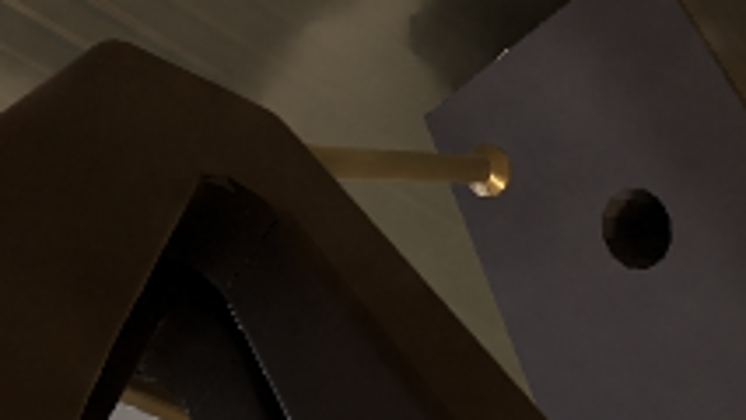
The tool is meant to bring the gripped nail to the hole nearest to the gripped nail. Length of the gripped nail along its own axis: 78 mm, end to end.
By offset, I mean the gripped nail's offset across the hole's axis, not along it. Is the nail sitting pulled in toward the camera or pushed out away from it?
Pushed out away from the camera, 9.8 mm.
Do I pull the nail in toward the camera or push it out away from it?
Pull it in toward the camera, 9.8 mm.
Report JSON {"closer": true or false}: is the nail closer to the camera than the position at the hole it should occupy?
{"closer": false}
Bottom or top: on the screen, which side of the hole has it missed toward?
top
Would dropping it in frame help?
Yes
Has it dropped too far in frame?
No
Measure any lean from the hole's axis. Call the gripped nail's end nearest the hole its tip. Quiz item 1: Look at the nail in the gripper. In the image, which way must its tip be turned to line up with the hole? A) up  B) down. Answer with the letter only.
B
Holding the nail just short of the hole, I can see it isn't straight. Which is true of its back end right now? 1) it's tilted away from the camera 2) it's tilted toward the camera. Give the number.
2
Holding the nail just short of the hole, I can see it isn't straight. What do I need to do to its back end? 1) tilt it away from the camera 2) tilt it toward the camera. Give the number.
1
